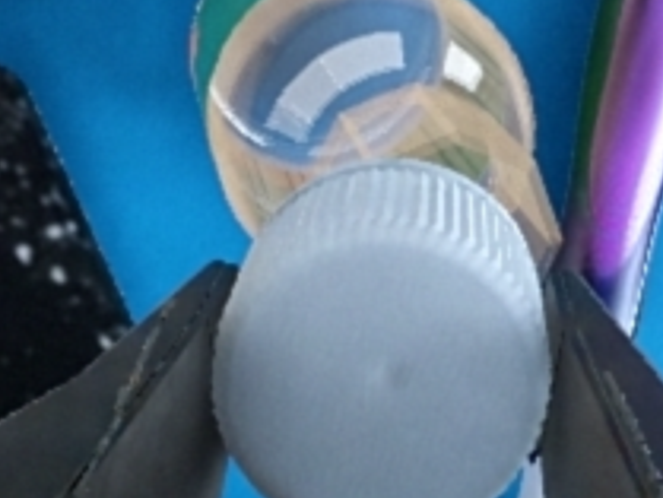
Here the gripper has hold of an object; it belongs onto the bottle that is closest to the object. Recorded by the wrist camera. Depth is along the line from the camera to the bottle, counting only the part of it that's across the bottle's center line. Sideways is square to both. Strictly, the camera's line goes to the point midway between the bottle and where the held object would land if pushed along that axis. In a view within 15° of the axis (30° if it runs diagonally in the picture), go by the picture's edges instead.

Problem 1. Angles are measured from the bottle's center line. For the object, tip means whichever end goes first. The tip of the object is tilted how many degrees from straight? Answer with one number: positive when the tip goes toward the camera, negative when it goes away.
-11°
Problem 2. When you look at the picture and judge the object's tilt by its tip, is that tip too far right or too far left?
The tip is too far right.
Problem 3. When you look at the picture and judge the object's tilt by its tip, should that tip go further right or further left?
The tip should go further left.
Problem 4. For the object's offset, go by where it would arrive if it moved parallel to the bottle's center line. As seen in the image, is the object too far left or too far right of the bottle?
Too far left
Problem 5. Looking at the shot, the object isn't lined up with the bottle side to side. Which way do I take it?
Right
